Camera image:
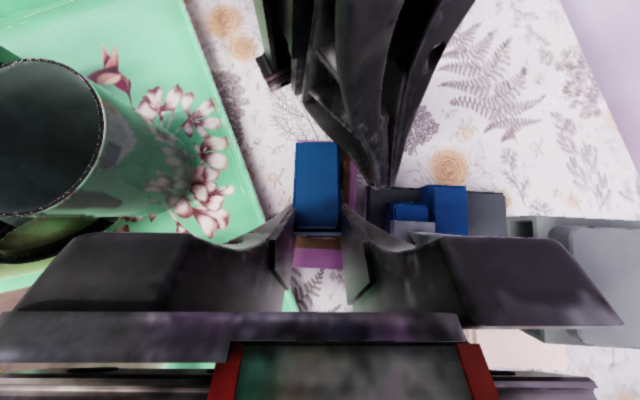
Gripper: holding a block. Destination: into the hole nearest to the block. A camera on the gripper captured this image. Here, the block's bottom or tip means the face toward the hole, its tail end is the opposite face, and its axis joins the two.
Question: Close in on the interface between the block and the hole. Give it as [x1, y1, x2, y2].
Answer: [190, 80, 370, 260]
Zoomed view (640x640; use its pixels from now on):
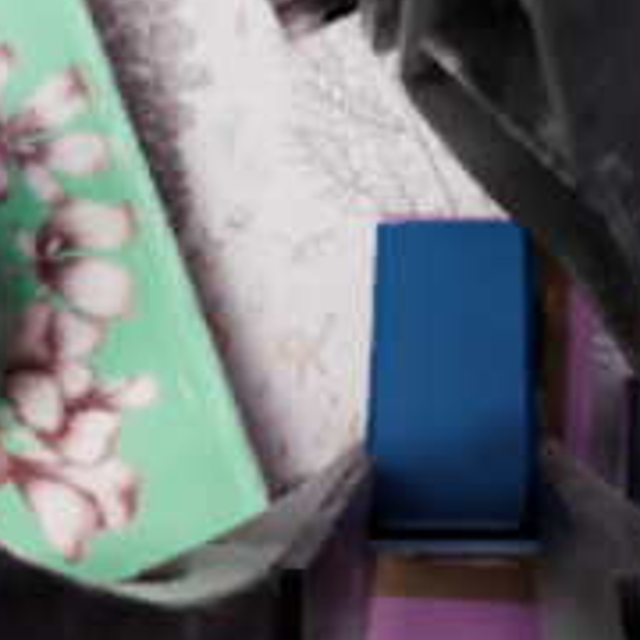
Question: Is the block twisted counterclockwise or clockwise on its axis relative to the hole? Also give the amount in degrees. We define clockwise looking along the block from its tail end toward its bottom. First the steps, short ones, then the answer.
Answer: Across its bottom, its midline runs from (381, 403) to (530, 404)
Matched to the hole, that would run from (382, 400) to (530, 406)
So it's rolled about 2° counterclockwise
Final answer: counterclockwise, 2°
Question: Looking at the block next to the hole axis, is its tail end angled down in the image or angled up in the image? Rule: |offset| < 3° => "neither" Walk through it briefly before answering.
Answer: Bottom at (456, 403)
20 mm back along its center line: (453, 369)
If it were straight, that would be at (454, 387)
The difference has a component of 18.9 px up in the image
At about 5.29 px/mm, that's 18.9 / 5.29 = 3.6 mm
Its tail end leans asin(3.6 / 20) = 10° that way, so its bottom points down in the image
Final answer: up
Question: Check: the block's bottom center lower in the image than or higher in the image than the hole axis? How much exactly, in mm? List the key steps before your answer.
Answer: Bottom at (456, 403), hole at (473, 416)
Gap along the axis ≈ 9.3 mm
Pushed straight in, it lands at (456, 409)
Its miss has a component of 6.4 px up in the image
Scale that way ≈ 4.38 px/mm
Offset = 6.4 / 4.38 = 1.5 mm
Final answer: higher, 1.5 mm
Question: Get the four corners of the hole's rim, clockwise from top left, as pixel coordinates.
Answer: (407, 272), (552, 278), (542, 567), (390, 559)
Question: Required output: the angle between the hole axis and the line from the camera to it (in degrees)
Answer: 7°
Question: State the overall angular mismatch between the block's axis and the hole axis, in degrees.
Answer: 10°
